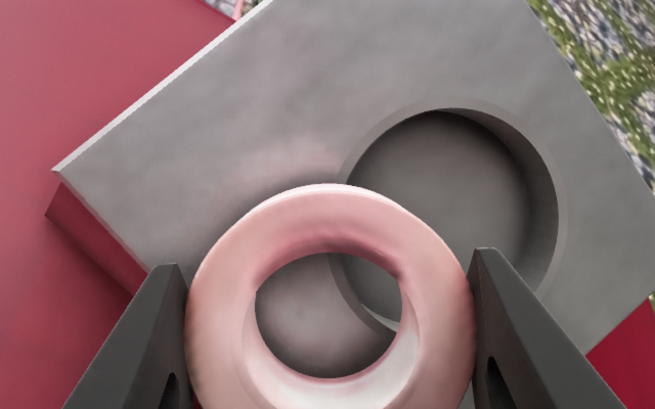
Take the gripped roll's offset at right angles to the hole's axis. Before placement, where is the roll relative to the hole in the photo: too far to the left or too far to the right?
It's too far to the left.
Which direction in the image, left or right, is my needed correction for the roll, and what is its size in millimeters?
Right, 26 mm
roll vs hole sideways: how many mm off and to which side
26 mm, left
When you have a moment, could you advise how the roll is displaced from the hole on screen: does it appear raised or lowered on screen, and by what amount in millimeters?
Lowered, 13 mm
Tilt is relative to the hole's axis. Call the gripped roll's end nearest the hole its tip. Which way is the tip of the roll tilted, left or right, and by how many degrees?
Right, 11 degrees
